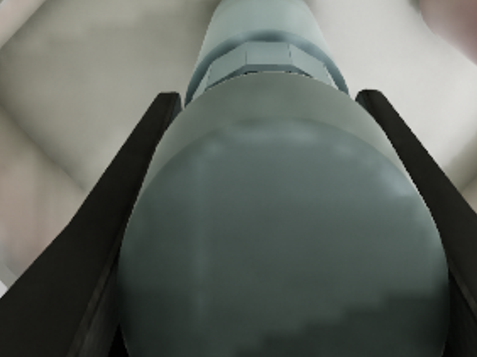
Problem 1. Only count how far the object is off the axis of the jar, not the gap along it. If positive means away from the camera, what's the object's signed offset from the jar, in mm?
-2.4 mm
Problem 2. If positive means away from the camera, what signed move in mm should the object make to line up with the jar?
+2.4 mm
